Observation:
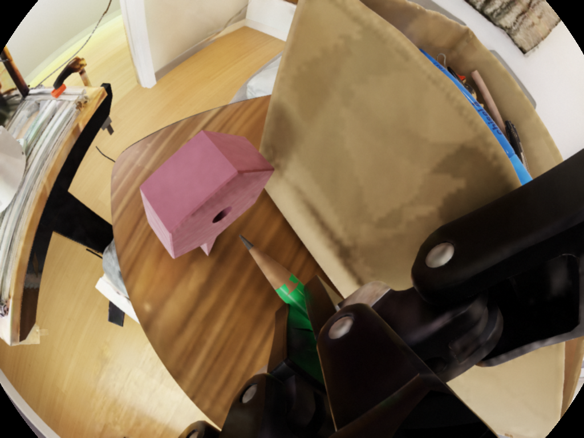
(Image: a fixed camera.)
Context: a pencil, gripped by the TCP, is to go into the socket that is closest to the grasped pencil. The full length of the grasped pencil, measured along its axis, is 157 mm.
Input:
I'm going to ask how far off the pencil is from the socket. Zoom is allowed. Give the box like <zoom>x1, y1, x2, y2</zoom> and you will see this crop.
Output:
<zoom>200, 190, 310, 300</zoom>
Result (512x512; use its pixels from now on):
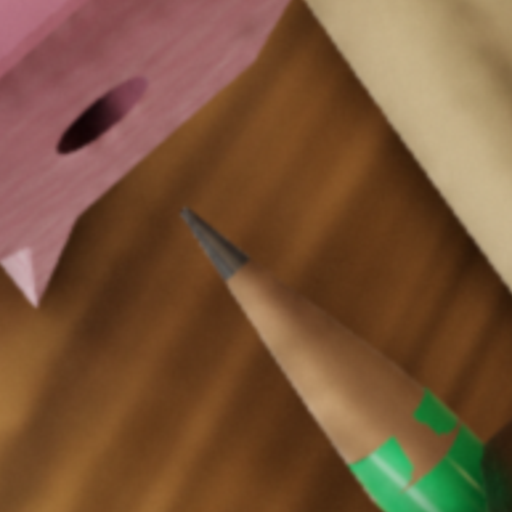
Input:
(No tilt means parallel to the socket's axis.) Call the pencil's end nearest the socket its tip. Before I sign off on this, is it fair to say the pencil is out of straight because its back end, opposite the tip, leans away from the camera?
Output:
Yes
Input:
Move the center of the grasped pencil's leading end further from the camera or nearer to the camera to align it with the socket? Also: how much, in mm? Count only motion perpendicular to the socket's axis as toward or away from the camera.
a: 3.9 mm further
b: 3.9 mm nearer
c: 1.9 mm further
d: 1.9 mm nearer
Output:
d
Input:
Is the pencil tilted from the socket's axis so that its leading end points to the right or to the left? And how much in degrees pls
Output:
left, 2 degrees
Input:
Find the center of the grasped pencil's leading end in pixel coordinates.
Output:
(182, 208)
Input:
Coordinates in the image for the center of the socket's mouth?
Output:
(103, 115)
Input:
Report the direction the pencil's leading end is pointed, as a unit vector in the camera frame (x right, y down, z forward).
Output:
[-0.68, -0.73, -0.02]
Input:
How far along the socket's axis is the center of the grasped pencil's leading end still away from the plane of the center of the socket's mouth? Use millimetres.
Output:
8.6 mm
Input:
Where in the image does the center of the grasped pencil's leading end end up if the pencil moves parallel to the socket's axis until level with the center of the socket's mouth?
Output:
(108, 119)
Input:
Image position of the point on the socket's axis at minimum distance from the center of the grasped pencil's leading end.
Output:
(178, 206)
